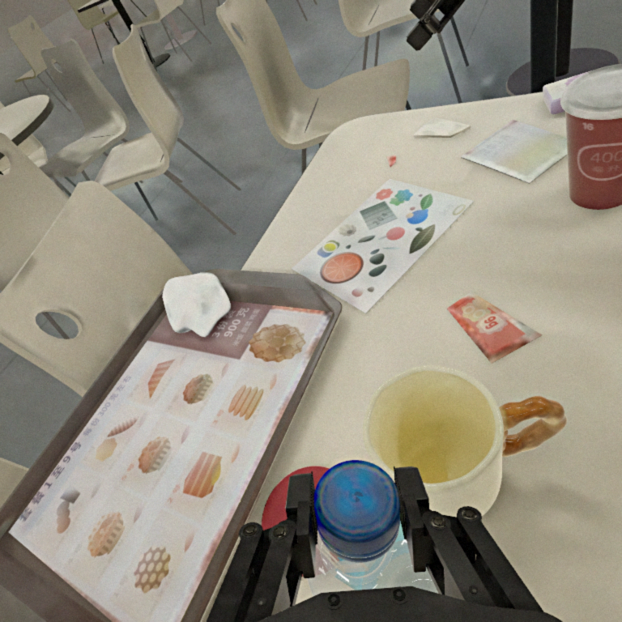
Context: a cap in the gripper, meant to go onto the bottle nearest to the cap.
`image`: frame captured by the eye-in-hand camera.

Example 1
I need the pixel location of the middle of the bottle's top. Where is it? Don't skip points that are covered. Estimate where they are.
[345, 530]
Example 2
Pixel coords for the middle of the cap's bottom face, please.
[357, 519]
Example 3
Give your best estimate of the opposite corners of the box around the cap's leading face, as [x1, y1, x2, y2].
[316, 481, 399, 563]
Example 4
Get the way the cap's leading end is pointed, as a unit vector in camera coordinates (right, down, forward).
[0.10, 0.78, 0.62]
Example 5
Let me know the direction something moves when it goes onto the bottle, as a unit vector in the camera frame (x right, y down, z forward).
[0.34, 0.63, 0.70]
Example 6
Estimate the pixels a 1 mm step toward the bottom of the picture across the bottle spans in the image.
2.7
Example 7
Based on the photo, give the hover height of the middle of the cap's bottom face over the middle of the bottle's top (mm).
10.3 mm
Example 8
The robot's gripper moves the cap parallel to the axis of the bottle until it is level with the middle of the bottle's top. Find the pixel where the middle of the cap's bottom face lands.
[364, 527]
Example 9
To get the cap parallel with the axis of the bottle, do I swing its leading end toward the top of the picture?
Yes
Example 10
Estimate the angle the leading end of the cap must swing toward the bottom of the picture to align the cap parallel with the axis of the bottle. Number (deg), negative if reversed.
-9.8
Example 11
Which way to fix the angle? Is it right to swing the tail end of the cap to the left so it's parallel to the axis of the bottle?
Yes
